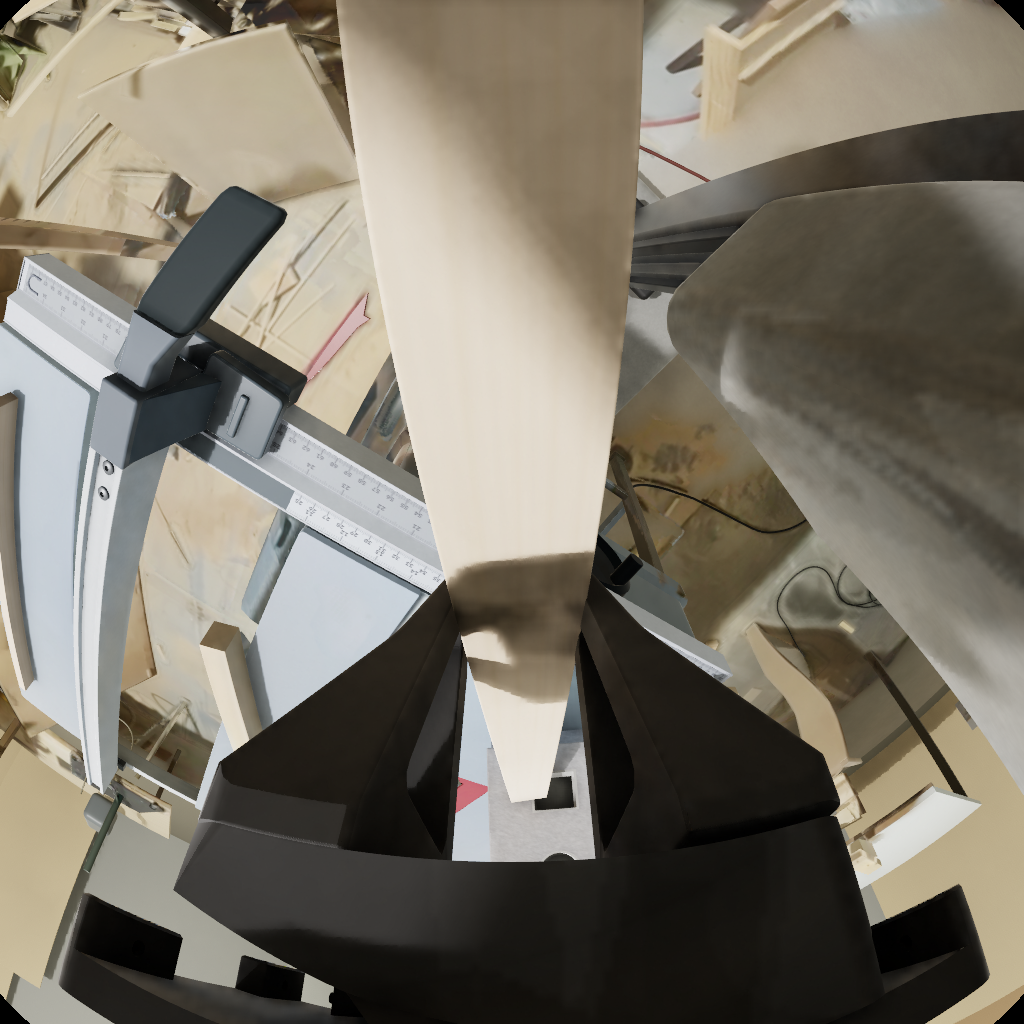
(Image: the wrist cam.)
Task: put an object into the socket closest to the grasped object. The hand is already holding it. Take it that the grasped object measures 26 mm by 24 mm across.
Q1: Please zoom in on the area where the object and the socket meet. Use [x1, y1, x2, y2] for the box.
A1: [460, 700, 610, 850]
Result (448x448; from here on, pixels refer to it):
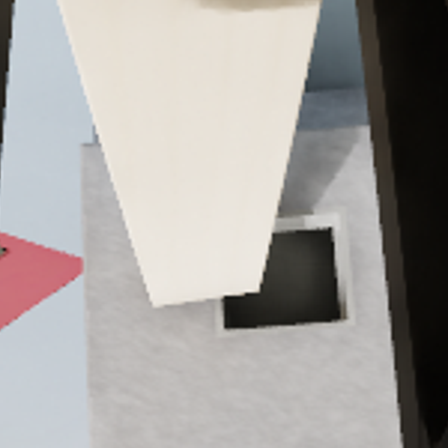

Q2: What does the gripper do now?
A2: Twist the object 6° clockwise, as seen from its rear end. Move the object 20.2 mm right and 5.3 mm toward the bottom of the picture. Then push it straight in.

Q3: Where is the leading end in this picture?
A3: (198, 253)

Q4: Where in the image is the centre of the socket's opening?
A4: (282, 271)

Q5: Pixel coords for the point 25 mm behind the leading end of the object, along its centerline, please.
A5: (197, 237)

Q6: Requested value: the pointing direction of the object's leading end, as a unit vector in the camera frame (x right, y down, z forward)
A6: [0.04, 0.66, 0.75]

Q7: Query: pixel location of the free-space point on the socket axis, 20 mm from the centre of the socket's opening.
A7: (285, 261)

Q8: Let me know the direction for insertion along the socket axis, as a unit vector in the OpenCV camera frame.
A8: [0.05, 0.65, 0.76]

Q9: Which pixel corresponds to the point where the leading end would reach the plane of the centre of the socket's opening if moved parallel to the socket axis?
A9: (198, 253)
